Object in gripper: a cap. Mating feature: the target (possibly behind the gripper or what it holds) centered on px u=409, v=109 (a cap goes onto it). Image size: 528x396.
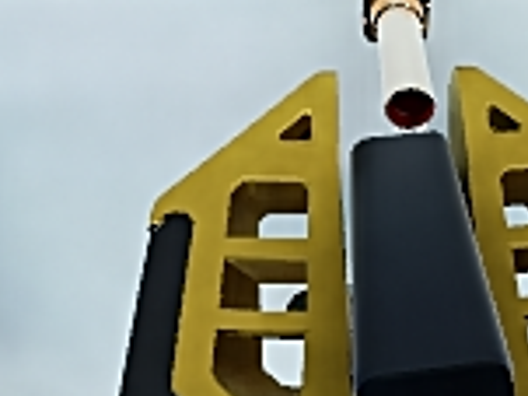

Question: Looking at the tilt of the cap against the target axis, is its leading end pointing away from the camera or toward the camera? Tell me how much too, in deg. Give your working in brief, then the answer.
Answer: Leading end at (403, 176)
30 mm back along its center line: (419, 291)
If it were straight, that would be at (420, 321)
The difference has a component of 27.3 px toward the camera
At about 5.32 px/mm, that's 27.3 / 5.32 = 5.1 mm
Its rear end leans asin(5.1 / 30) = 10° that way, so its leading end points away from the camera
So: 10° away
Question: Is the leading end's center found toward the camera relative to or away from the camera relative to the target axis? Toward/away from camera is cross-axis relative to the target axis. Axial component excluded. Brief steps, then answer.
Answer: Leading end at (403, 176), target at (409, 109)
Gap along the axis ≈ 23.4 mm
Pushed straight on, it lands at (393, 96)
Its miss has a component of 14.8 px toward the camera
Scale that way ≈ 4.62 px/mm
Offset = 14.8 / 4.62 = 3.2 mm
So: Toward
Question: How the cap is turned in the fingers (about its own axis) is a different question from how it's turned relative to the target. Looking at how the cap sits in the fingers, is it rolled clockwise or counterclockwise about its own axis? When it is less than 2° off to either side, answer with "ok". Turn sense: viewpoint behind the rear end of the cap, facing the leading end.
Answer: Counterclockwise
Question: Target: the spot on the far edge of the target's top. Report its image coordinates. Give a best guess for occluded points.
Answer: (412, 129)
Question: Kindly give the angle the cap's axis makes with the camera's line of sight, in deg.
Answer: 29
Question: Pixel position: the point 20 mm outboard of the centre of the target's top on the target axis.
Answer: (419, 176)
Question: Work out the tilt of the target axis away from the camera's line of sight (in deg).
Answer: 34
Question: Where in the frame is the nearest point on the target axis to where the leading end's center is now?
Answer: (421, 190)
